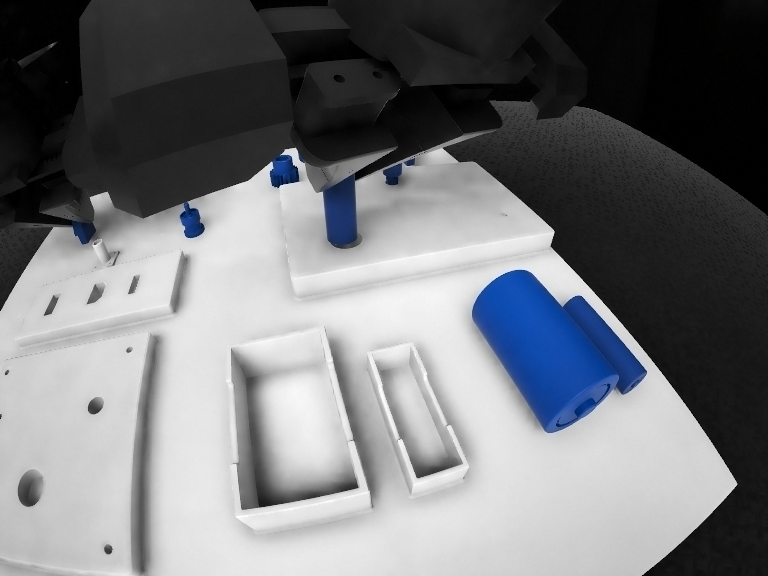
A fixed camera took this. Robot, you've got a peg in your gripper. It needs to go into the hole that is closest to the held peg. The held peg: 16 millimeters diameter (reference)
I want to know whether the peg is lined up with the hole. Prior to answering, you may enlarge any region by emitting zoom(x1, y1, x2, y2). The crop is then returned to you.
zoom(280, 150, 390, 260)
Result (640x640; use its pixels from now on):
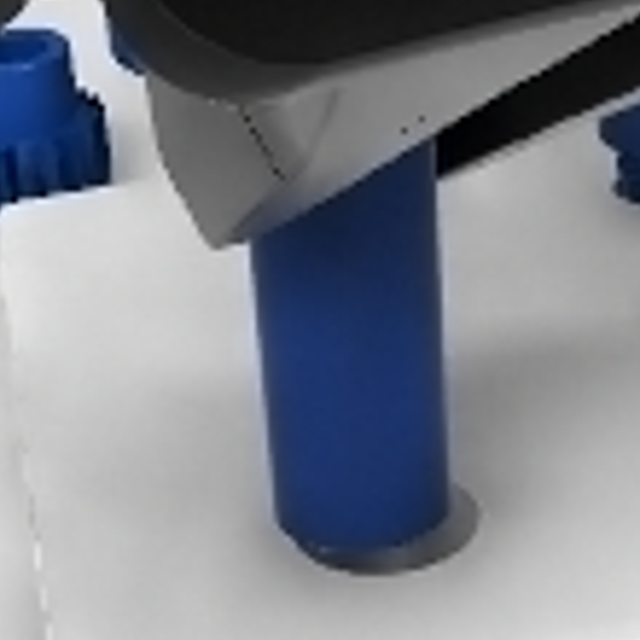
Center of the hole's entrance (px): (385, 518)
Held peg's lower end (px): (363, 510)
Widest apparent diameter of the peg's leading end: 178 px
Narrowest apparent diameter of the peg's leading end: 88 px
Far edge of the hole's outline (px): (381, 468)
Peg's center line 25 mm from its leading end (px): (344, 253)
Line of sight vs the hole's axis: 56 degrees
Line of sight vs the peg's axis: 60 degrees
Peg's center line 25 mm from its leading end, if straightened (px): (343, 262)
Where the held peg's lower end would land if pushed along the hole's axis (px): (364, 520)
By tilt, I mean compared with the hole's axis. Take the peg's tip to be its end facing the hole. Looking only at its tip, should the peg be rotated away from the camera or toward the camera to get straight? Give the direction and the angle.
Away from the camera, 4°
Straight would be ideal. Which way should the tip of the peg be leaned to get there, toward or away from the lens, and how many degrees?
Away from the lens, 4°
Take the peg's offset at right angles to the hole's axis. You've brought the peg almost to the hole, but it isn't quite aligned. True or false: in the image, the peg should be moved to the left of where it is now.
False
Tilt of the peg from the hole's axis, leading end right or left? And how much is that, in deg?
0 degrees
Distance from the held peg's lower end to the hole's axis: 2 mm
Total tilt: 4 degrees
